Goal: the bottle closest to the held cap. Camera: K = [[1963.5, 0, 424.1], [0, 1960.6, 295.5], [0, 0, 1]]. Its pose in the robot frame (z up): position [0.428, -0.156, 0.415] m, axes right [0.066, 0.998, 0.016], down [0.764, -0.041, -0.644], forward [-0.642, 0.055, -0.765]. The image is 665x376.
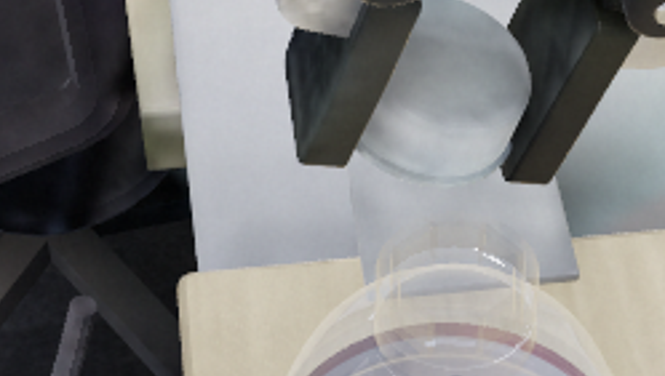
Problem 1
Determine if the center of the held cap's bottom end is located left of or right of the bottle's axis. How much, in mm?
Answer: 6.3 mm left

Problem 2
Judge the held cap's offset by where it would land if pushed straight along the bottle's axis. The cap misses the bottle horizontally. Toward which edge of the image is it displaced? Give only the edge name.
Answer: left

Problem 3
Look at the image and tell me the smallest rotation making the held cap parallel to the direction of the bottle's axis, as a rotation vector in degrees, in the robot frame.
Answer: [17, -5, 0]

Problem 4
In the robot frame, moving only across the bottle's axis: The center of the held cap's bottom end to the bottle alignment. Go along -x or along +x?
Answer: +x

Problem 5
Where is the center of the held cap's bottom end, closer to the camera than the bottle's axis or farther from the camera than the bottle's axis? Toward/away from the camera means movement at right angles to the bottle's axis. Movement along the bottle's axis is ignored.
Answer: Farther

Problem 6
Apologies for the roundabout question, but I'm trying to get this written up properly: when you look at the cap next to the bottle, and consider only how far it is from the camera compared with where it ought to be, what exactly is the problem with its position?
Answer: It's too far from the camera

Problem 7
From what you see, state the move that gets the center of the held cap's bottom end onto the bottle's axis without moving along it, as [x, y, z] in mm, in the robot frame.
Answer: [13.7, 5.0, 0.0]

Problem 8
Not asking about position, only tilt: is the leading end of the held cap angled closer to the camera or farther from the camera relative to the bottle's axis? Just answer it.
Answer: Farther

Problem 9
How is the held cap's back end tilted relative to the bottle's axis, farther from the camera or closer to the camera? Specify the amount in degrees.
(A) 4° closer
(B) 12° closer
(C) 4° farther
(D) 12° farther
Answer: A

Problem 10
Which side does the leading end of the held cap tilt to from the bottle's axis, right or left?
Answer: Left

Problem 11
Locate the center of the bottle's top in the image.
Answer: (457,270)

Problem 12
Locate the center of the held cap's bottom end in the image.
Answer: (421,111)

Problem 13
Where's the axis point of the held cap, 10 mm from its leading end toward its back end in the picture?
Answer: (442,68)

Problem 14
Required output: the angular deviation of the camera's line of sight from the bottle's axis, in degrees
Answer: 41

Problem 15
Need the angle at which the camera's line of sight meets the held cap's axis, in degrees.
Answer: 44

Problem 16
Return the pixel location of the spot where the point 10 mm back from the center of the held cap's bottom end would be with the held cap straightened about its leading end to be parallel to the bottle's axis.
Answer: (422,62)

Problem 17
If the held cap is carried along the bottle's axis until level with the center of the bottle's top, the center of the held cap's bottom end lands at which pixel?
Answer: (419,206)
